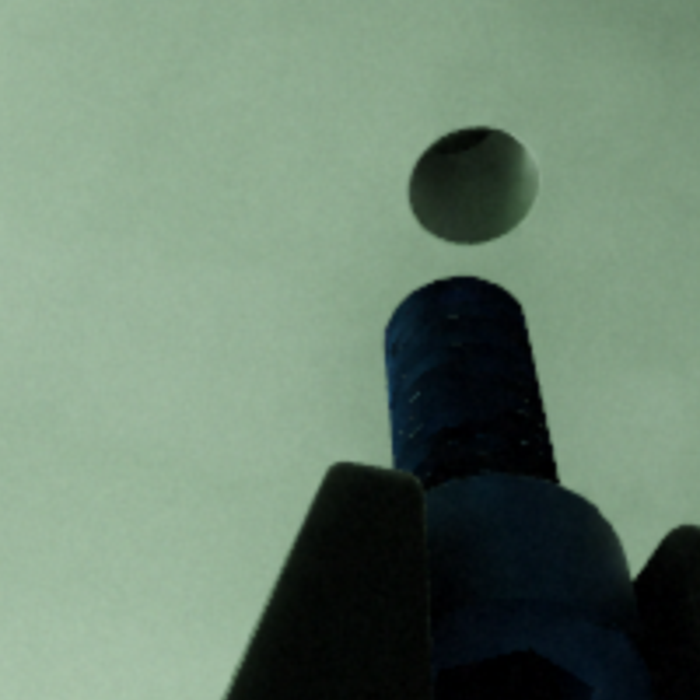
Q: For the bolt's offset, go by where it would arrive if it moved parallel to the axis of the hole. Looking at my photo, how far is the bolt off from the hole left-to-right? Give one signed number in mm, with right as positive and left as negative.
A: -4 mm

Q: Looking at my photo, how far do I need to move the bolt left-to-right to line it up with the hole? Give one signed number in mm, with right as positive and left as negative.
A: +4 mm

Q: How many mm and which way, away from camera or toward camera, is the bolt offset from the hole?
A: 4 mm toward the camera.

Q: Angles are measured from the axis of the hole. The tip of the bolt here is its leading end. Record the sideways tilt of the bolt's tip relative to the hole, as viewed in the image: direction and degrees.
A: Right, 4°

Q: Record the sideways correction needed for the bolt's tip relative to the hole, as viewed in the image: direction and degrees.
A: Left, 4°
